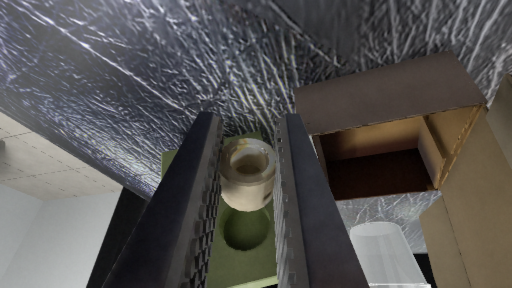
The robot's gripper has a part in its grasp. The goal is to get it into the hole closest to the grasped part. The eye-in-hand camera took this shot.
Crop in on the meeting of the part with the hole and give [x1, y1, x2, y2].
[190, 150, 320, 280]
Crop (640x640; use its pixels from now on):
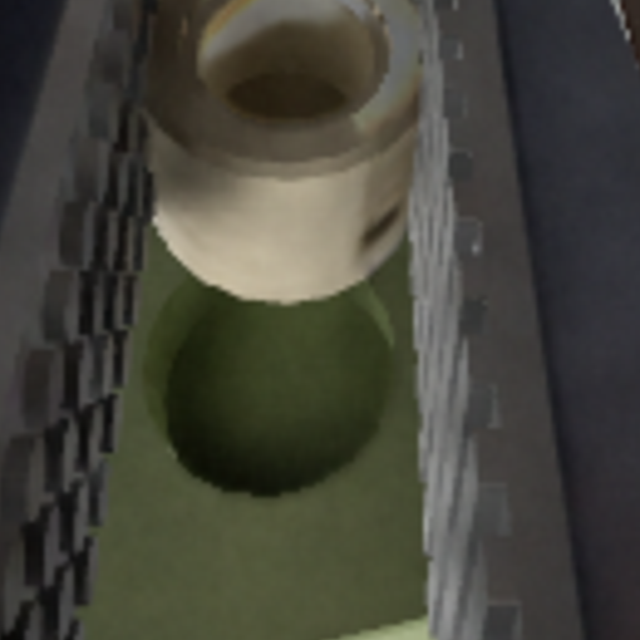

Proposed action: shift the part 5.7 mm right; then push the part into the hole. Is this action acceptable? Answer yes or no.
No. That move goes the wrong way. Swing the part's rear end 9 degrees left and 4 degrees toward the camera, pivoting on its leading end. Shift the part 5.7 mm left. Then push it straight in.

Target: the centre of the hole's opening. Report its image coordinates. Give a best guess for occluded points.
(268, 360)

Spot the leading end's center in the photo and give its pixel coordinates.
(283, 187)

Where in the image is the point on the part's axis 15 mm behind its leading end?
(285, 58)

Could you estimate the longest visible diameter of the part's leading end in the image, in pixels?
263 px

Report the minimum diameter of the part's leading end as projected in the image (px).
225 px

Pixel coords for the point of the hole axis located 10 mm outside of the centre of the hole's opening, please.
(252, 322)

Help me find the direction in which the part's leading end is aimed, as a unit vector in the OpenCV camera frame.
[-0.03, 0.68, 0.74]

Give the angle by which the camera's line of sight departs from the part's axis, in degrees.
32 degrees

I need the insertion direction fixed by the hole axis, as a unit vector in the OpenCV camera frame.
[0.10, 0.58, 0.81]

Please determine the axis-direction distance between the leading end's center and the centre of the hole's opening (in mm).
29.6 mm

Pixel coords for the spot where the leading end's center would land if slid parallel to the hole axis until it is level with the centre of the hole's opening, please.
(323, 327)

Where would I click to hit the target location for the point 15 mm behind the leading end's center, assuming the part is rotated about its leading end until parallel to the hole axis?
(253, 83)

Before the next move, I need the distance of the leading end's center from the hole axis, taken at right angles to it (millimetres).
5.8 mm

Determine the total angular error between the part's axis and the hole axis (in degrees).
10 degrees
